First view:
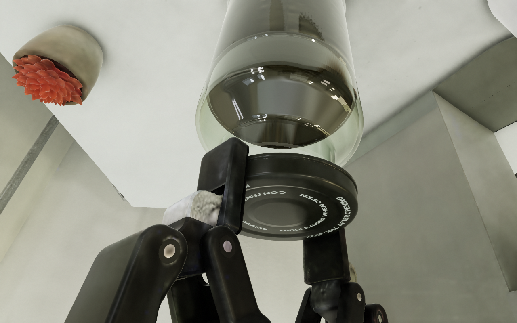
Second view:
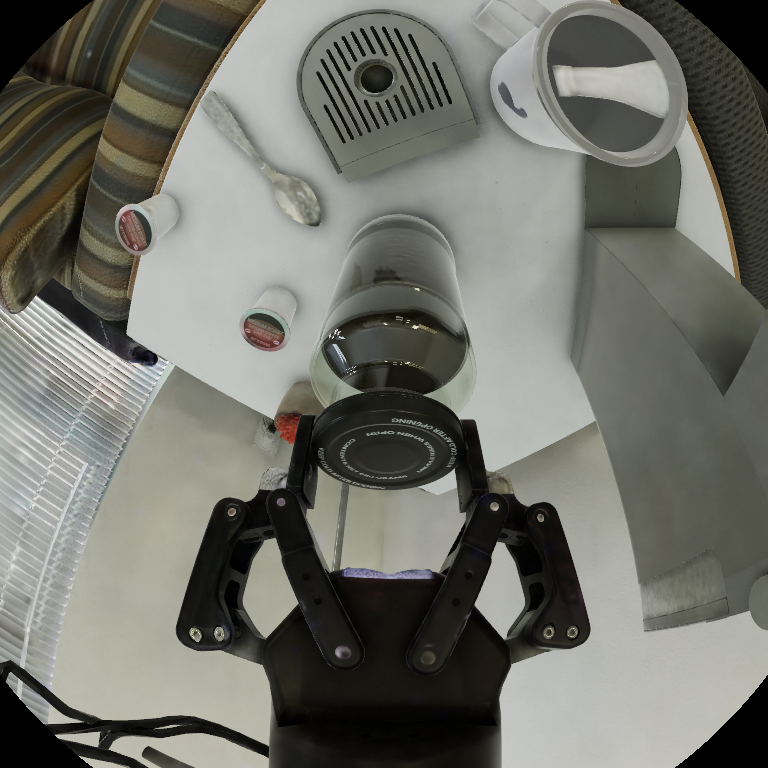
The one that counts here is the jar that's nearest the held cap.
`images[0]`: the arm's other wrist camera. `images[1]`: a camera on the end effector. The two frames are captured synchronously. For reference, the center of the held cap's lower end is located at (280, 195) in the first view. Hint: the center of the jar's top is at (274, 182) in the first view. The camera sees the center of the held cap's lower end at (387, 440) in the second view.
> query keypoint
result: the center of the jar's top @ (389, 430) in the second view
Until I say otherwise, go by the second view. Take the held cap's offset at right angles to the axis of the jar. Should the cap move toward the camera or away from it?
away
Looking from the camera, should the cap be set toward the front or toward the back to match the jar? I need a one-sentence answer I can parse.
It should be set toward the back.
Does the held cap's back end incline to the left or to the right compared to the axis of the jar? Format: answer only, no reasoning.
right
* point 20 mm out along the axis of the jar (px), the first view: (271, 220)
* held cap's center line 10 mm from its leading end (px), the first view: (280, 215)
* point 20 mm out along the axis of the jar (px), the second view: (386, 466)
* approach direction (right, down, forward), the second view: [0.06, -0.73, 0.68]
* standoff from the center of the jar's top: 9.1 mm
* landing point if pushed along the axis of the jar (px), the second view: (388, 423)
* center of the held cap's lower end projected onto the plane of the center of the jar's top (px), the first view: (281, 178)
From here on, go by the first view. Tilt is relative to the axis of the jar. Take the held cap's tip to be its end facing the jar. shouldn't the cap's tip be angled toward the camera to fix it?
no
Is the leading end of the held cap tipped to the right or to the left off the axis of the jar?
left
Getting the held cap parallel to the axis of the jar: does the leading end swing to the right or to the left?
right
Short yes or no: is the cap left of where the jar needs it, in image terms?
No
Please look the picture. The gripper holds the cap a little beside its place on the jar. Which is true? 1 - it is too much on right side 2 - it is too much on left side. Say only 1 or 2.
1
